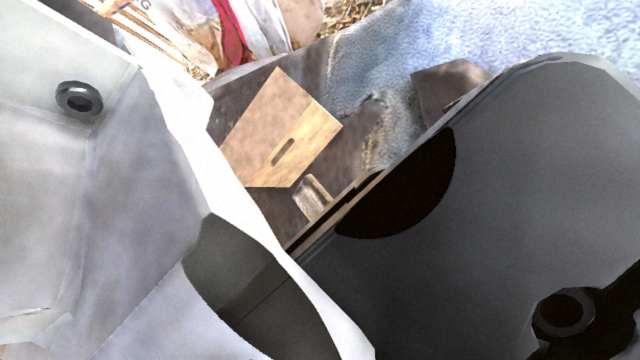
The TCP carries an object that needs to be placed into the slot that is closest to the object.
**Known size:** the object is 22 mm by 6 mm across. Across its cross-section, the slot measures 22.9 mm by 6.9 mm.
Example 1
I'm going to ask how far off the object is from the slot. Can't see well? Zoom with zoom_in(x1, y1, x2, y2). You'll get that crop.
zoom_in(230, 110, 360, 240)
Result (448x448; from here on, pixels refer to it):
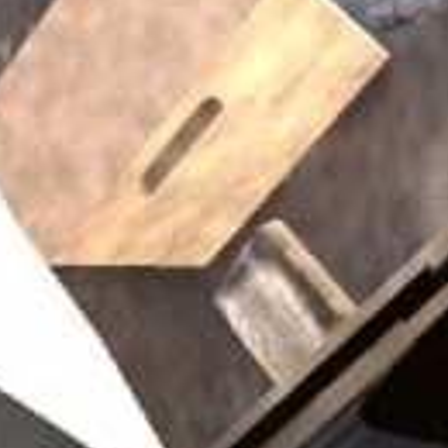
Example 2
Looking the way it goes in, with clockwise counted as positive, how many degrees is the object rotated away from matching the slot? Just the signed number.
-23
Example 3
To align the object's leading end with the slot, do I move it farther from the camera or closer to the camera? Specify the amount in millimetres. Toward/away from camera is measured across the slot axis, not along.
8 mm closer
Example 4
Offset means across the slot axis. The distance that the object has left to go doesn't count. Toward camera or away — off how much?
8 mm away from the camera.
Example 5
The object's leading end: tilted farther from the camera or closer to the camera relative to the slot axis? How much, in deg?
1° farther
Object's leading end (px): [244, 262]
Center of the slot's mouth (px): [176, 148]
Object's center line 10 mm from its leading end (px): [278, 304]
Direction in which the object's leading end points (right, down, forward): [-0.62, -0.71, 0.32]
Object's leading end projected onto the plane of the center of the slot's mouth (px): [173, 180]
